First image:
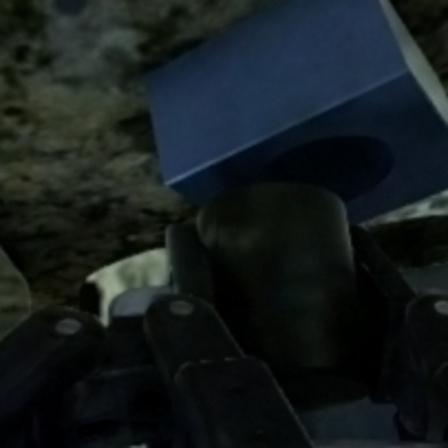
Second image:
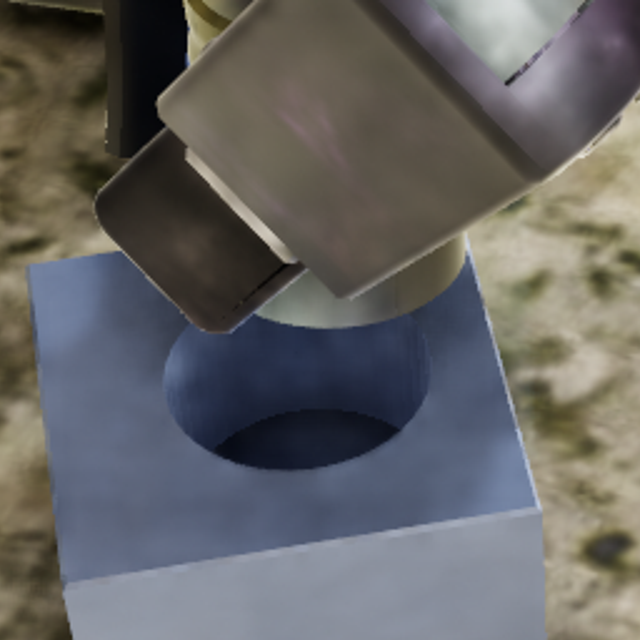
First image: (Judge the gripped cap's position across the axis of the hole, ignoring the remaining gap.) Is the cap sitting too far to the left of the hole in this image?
Yes
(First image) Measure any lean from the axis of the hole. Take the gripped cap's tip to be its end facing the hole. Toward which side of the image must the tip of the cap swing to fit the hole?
Left
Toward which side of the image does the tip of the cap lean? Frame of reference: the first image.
Right
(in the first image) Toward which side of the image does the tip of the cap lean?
Right
